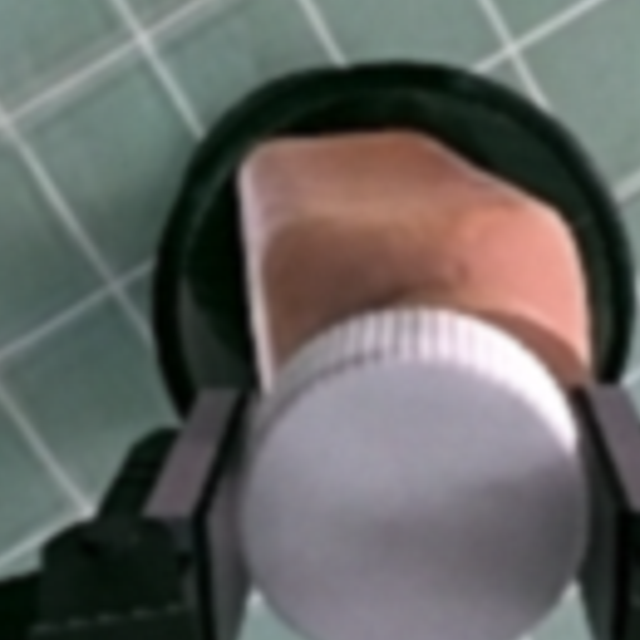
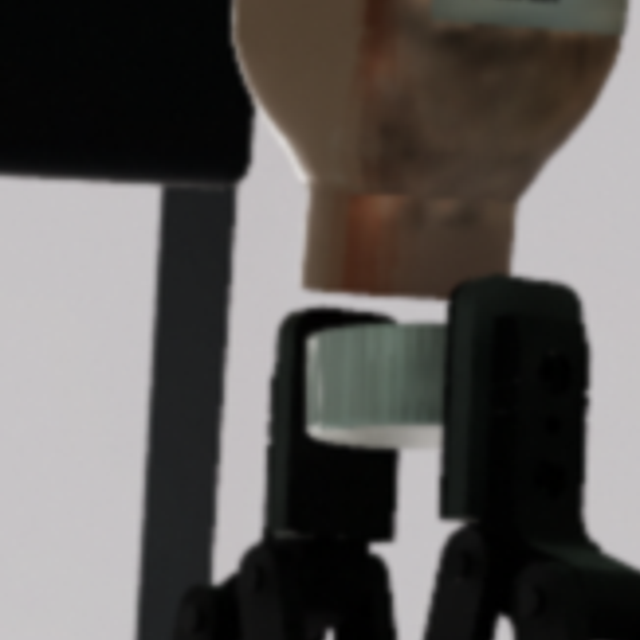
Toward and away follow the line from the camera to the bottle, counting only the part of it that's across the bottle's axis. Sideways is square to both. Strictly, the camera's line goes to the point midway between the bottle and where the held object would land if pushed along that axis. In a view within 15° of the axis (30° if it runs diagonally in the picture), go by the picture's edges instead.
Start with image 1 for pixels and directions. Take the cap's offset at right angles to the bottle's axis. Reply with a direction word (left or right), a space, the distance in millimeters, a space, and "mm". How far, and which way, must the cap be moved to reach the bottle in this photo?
right 9 mm
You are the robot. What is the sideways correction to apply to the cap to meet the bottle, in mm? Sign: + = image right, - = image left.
+9 mm
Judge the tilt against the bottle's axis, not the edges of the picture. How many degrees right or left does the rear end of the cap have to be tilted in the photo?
10° right.
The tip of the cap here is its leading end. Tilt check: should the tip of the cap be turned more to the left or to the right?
left
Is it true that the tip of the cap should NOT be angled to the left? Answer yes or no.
no
